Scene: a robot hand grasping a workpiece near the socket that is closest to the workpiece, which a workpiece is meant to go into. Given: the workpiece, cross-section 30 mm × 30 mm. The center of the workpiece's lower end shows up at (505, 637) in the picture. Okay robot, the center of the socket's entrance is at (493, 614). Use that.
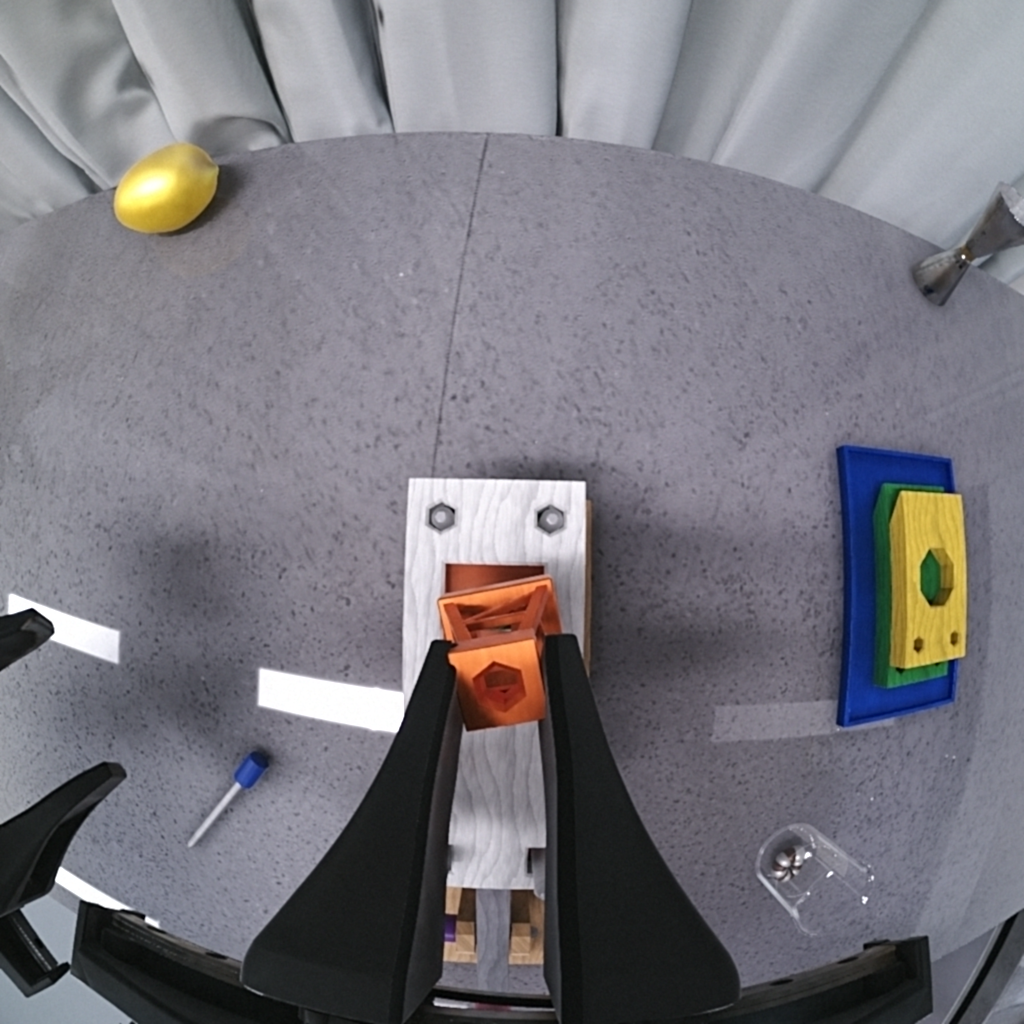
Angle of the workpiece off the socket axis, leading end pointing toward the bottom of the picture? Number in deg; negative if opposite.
-8
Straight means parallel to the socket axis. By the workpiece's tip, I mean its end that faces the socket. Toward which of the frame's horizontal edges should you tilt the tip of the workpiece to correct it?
Toward the bottom edge
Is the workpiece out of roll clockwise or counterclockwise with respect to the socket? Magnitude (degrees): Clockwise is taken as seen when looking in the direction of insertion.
Counterclockwise, 12 degrees
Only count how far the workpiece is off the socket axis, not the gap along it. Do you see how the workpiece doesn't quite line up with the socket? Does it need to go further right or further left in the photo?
It needs to go further left.
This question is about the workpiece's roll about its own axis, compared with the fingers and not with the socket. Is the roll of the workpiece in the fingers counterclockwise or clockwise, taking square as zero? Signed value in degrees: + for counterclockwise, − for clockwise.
12
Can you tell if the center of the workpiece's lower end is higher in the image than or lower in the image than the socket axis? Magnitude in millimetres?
Lower, 5.2 mm
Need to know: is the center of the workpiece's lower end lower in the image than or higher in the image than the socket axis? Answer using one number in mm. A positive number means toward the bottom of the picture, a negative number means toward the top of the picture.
5.2
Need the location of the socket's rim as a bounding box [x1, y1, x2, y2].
[440, 561, 546, 666]
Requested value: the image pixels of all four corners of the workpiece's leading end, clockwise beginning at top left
(440, 594), (549, 573), (569, 677), (464, 696)
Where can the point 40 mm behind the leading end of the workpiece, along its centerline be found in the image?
(499, 685)
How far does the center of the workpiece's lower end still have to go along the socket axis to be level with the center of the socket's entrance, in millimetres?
Can't tell exactly when looking along the axis: probably 4 to 20 mm. A look from the side would help.
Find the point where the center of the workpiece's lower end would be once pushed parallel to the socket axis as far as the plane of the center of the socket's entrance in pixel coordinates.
(506, 631)
